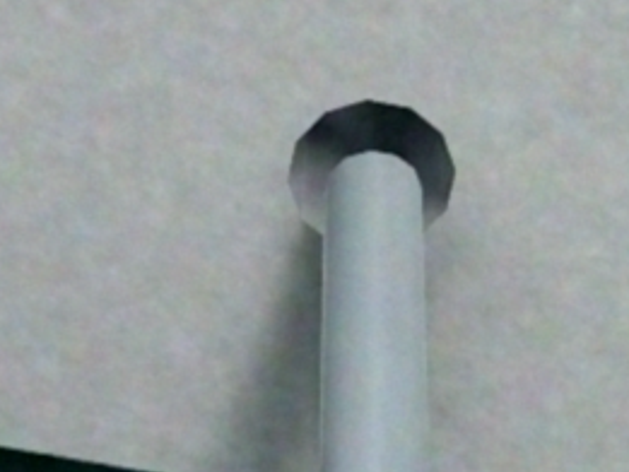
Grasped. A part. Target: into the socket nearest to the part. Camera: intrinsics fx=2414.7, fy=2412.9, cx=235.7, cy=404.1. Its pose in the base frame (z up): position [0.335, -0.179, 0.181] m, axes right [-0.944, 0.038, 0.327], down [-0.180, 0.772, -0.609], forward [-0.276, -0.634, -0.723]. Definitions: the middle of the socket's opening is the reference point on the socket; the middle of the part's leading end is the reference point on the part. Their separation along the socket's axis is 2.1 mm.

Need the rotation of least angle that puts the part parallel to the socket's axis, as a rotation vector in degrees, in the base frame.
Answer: [11, -1, -4]
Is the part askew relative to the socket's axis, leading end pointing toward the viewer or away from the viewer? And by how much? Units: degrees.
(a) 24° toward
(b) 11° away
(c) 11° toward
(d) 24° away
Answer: c
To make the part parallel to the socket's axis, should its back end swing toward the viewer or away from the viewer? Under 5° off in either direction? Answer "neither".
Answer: Toward
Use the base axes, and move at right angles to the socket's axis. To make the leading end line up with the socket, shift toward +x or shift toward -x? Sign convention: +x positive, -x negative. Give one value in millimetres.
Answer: 0.1
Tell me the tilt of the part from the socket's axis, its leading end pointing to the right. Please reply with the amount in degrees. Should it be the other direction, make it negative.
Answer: 1
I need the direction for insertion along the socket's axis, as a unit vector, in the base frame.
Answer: [-0.18, -0.94, -0.28]
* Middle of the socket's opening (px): (371, 176)
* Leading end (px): (372, 190)
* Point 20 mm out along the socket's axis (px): (373, 312)
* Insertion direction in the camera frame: [0.04, -0.53, 0.85]
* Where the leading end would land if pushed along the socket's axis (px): (372, 177)
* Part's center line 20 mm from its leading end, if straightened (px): (375, 329)
